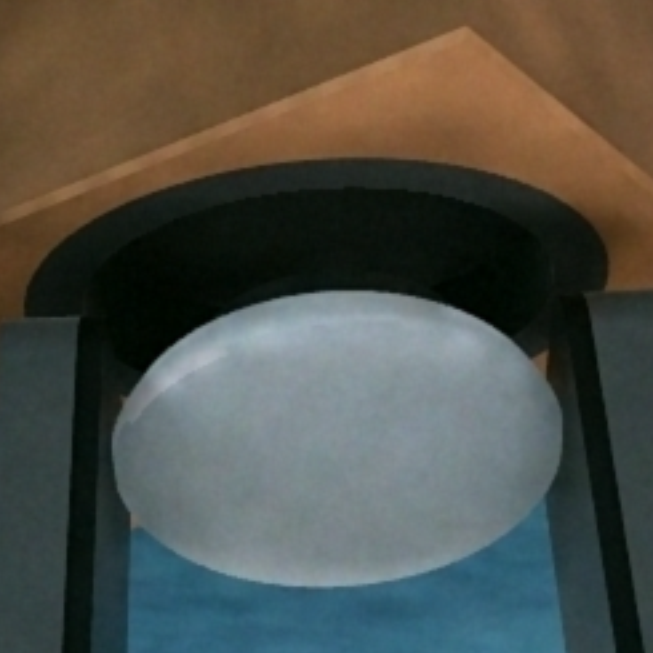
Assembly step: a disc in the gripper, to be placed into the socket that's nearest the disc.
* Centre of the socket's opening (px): (320, 300)
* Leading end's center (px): (334, 360)
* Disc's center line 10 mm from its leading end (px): (340, 483)
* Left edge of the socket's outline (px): (83, 320)
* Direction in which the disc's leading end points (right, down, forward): [-0.09, -0.72, 0.69]
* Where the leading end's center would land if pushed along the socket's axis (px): (328, 289)
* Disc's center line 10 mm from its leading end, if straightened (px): (345, 500)
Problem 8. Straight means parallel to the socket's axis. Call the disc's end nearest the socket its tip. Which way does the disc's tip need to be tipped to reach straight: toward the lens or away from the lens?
Toward the lens, by 13.4°.
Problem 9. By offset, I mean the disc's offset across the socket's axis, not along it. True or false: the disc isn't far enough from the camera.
True
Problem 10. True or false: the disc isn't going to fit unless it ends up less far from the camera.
False
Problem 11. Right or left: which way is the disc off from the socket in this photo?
It's off to the right.
